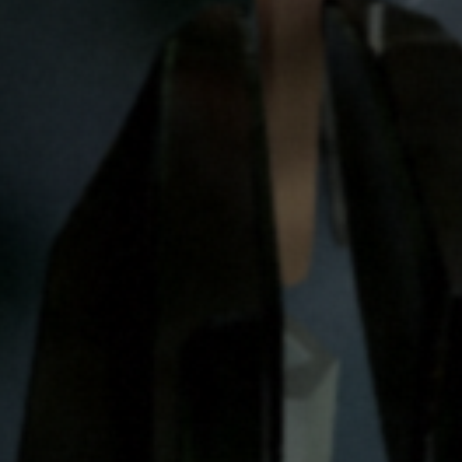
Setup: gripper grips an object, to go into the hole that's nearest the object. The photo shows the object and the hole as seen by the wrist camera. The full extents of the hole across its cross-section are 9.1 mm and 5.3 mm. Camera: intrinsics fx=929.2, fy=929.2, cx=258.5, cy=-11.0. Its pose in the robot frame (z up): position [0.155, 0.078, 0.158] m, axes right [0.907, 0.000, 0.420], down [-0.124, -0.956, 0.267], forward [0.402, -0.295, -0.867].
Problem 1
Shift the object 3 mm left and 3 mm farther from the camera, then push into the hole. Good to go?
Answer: Not yet. That move goes the wrong way. Tilt the object's tail end 3° right and 12° farther from the camera, pivoting on its leading end. Move the object 3 mm left and 3 mm closer to the camera. Then guide it straight in.
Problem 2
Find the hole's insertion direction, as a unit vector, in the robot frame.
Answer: [-0.05, -1.00, 0.00]
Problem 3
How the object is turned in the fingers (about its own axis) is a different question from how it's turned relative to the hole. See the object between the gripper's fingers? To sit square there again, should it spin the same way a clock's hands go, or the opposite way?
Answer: It should spin the same way as a clock's hands, by 29°.
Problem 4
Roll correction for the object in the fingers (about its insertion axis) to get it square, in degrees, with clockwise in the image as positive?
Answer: 29°
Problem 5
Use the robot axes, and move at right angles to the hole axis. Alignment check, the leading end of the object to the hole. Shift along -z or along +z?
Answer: +z
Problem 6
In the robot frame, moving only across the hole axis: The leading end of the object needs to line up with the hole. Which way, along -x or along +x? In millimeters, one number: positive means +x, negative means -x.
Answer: -4
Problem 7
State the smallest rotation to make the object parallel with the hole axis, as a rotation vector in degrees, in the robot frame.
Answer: [-9, 0, -8]
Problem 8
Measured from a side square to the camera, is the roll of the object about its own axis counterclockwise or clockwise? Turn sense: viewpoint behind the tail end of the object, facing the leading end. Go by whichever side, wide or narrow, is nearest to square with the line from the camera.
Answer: Counterclockwise
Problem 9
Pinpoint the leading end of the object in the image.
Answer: (291, 277)
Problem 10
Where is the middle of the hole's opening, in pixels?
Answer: (267, 357)
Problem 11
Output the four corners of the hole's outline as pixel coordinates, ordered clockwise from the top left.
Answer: (228, 356), (285, 336), (306, 358), (249, 379)
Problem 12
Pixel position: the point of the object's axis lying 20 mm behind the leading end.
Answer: (291, 158)
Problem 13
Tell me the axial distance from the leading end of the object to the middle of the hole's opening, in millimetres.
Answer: 11
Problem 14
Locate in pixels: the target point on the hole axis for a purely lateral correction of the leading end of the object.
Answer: (272, 288)
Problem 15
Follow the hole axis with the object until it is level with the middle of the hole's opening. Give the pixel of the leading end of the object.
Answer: (287, 345)
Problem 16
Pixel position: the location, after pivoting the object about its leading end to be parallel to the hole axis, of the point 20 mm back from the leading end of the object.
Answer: (300, 142)
